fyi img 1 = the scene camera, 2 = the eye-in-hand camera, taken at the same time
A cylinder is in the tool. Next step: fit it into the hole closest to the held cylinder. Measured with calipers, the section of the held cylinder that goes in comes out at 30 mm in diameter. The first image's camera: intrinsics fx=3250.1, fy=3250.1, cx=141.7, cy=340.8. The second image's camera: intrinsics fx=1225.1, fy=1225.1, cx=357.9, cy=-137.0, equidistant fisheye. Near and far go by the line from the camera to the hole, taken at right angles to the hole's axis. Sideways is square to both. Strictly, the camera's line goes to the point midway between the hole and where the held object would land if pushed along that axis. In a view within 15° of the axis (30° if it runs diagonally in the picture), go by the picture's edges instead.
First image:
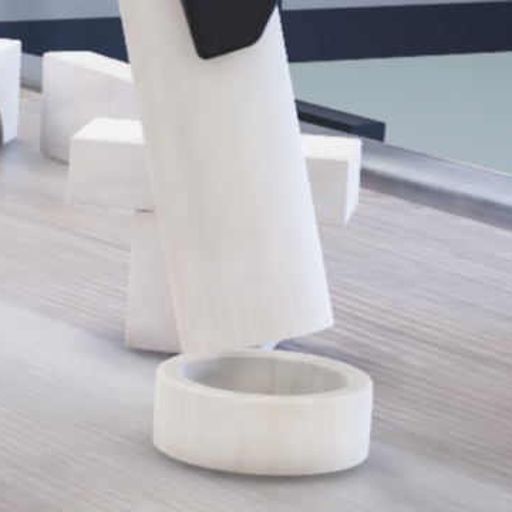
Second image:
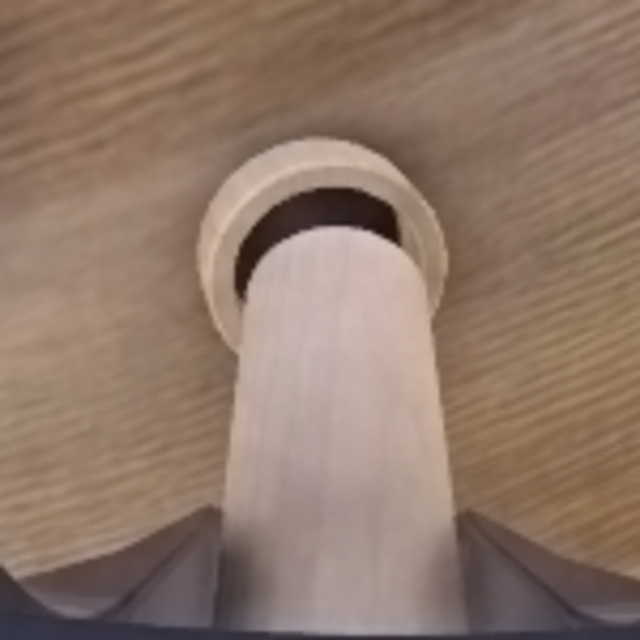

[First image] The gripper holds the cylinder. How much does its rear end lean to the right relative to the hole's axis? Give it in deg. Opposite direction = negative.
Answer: -14.0
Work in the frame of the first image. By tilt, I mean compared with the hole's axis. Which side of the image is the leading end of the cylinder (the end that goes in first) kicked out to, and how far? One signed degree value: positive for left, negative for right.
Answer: -14.0°
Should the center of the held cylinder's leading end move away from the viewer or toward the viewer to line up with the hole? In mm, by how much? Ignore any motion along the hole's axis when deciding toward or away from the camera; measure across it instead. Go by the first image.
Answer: 0 mm
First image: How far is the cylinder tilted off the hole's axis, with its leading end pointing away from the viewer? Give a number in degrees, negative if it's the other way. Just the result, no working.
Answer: -7.6
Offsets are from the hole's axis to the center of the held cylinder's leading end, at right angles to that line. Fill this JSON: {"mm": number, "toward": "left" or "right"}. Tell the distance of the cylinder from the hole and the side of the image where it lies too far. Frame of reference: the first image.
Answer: {"mm": 2, "toward": "left"}
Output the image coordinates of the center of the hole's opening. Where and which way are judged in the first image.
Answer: (265, 372)
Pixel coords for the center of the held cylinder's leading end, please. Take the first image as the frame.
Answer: (258, 337)
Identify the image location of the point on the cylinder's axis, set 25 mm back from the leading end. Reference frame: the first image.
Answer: (234, 211)
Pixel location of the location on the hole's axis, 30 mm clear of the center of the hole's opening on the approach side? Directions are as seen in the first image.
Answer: (274, 221)
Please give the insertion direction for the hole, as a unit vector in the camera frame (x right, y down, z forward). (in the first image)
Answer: [-0.05, 0.97, 0.23]
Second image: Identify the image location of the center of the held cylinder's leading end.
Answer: (336, 303)
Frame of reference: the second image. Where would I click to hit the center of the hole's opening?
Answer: (329, 277)
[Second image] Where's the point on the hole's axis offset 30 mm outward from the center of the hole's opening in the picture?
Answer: (369, 350)
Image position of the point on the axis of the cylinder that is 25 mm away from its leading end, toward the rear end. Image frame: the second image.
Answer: (337, 394)
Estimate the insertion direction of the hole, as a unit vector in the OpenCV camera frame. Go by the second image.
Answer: [-0.22, -0.05, 0.97]
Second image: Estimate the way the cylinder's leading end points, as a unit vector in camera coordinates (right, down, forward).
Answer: [-0.02, -0.23, 0.97]
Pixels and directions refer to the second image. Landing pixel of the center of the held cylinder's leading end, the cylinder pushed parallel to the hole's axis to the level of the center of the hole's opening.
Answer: (328, 287)
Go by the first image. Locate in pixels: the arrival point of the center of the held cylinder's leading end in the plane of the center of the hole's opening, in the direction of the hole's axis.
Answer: (255, 372)
